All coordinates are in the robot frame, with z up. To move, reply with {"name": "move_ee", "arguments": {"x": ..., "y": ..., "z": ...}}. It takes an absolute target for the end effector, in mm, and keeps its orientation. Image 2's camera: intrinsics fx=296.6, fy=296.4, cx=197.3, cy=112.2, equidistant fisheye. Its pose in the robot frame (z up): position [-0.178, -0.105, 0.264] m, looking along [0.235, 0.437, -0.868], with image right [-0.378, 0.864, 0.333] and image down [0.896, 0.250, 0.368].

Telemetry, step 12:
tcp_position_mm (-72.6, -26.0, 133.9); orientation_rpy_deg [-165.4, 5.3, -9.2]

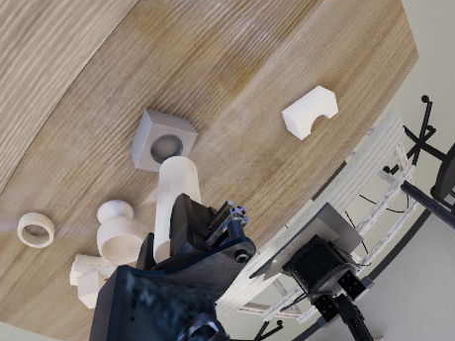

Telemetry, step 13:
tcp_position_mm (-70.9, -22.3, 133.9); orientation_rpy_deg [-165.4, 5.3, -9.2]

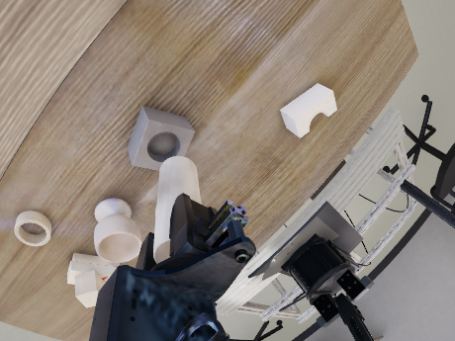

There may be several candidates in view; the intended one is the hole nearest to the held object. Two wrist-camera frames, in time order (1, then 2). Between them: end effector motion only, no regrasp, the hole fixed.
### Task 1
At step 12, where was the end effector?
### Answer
(-72.6, -26.0, 133.9)
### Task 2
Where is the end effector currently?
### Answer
(-70.9, -22.3, 133.9)
